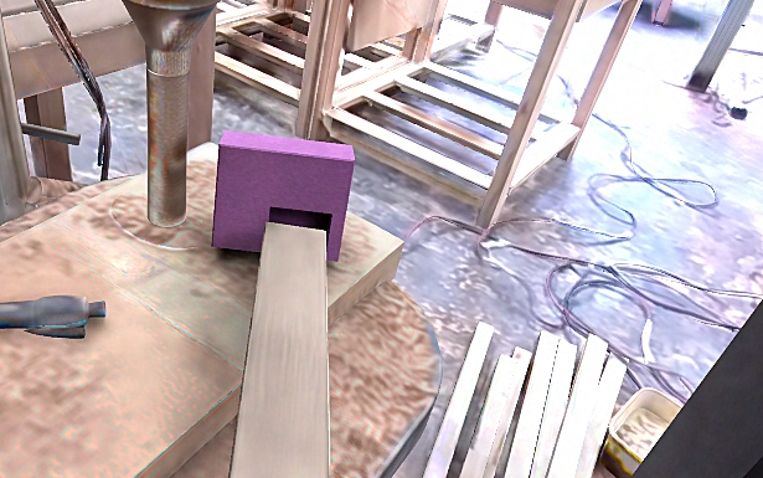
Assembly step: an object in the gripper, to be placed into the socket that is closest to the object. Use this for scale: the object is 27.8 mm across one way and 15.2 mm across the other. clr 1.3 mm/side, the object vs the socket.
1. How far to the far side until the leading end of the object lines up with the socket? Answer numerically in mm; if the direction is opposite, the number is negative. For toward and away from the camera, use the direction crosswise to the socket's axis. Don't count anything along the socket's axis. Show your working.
Leading end at (293, 239), socket at (298, 227)
Gap along the axis ≈ 21.3 mm
Pushed straight in, it lands at (294, 221)
Its miss has a component of 5.4 px to the near side
Scale that way ≈ 1.88 px/mm
Offset = 5.4 / 1.88 = 2.9 mm
=> 2.9
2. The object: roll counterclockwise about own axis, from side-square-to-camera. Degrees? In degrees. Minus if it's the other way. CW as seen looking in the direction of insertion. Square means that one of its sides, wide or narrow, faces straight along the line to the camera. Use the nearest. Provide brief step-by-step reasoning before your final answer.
Across its leading end, its midline runs from (263, 235) to (323, 244)
Square to the camera, that would run from (263, 237) to (323, 241)
So it's rolled about 6° clockwise
=> -6
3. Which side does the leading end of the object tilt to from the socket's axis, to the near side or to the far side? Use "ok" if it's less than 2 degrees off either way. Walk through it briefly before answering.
If it were straight, the object would be seen about 25° from end-on
It's seen about 31° from end-on
Its rear end leans 31 - 25 = 6° to the far side, so its leading end points to the near side
=> Near side
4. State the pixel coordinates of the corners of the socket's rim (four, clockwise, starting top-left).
(269, 206), (332, 213), (327, 247), (266, 239)
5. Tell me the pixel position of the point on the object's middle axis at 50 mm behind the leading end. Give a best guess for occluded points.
(289, 304)
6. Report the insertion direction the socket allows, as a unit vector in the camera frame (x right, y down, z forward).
[0.06, -0.42, 0.91]
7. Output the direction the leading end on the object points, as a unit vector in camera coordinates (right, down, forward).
[0.06, -0.51, 0.86]
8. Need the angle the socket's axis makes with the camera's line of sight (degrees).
24 degrees
